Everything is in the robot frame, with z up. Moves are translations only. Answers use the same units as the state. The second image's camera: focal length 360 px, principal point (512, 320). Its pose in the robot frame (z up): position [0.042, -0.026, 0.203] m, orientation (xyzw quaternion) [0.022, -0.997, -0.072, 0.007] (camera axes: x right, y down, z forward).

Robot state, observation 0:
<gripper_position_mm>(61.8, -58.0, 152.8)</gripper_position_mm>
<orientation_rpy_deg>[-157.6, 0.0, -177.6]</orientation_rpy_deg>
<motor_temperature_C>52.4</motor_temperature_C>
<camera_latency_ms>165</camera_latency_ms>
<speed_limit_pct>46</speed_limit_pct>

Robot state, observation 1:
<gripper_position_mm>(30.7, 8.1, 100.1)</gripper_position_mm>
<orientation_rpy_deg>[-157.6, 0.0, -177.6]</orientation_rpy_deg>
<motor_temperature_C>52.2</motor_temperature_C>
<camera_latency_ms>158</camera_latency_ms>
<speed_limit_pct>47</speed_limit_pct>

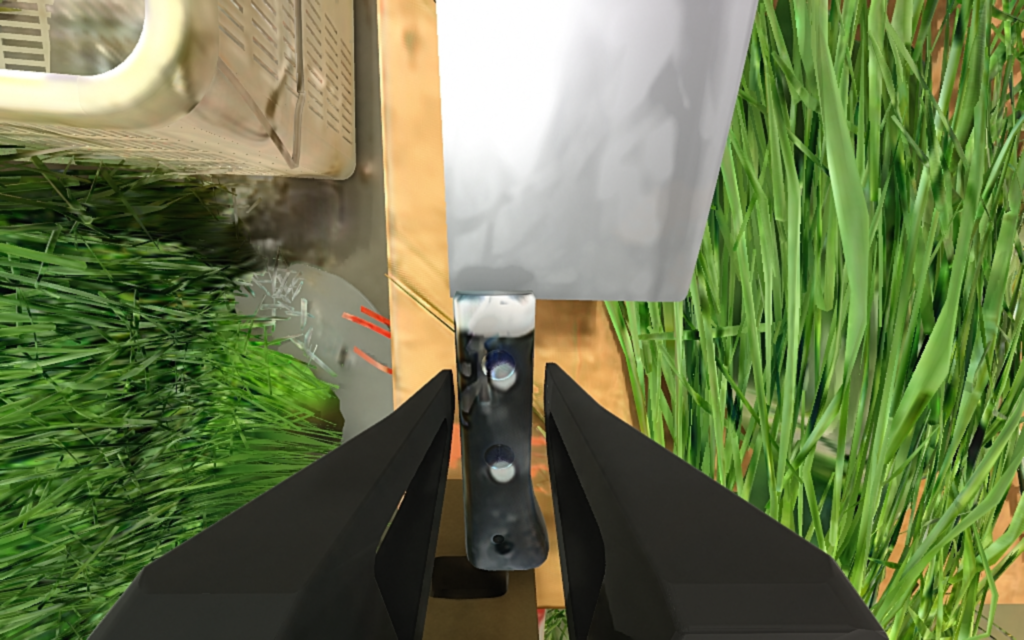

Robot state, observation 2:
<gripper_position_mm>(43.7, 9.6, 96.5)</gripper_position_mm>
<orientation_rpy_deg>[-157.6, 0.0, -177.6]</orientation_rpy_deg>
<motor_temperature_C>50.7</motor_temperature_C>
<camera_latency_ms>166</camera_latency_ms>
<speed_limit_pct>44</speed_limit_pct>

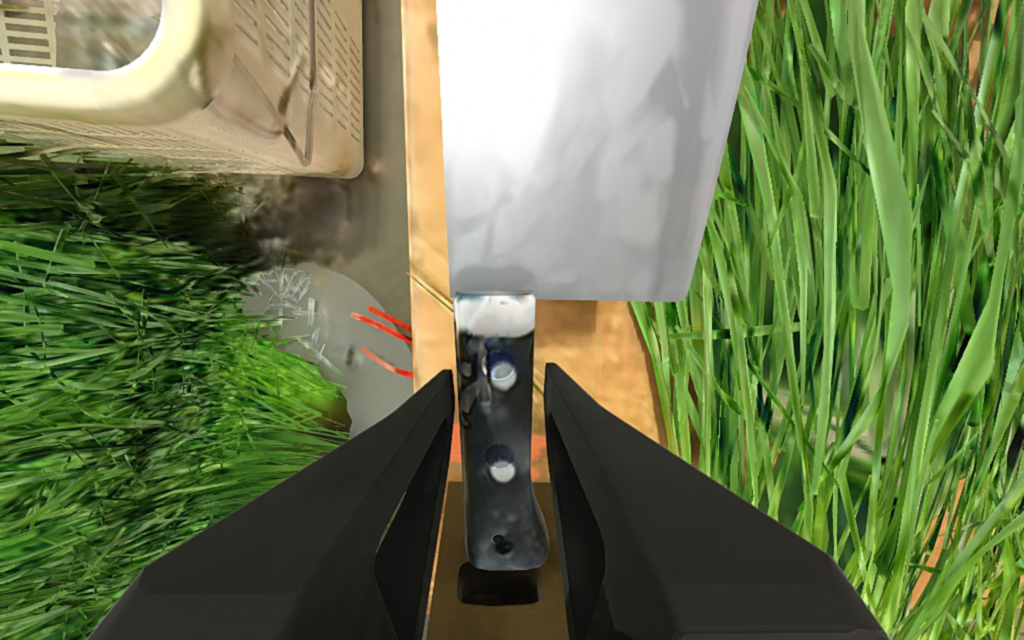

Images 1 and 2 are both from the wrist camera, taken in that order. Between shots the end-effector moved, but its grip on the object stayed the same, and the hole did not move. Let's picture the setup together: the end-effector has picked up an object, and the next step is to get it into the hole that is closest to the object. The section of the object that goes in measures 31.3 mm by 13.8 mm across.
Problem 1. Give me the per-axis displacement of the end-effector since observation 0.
(-18.1, 67.6, -56.3)
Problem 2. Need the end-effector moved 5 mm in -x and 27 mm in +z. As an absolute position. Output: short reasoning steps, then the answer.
Now at (43.7, 9.6, 96.5)
Move by (-5.0, 0.0, 27.0)
x: 43.7 - 5.0 = 38.7
y: 9.6 + 0.0 = 9.6
z: 96.5 + 27.0 = 123.5
So: (38.7, 9.6, 123.5)
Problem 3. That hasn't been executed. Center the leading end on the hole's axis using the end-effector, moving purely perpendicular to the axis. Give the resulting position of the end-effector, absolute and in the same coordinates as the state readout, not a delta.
(43.9, 10.4, 98.3)
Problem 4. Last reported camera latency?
166 ms
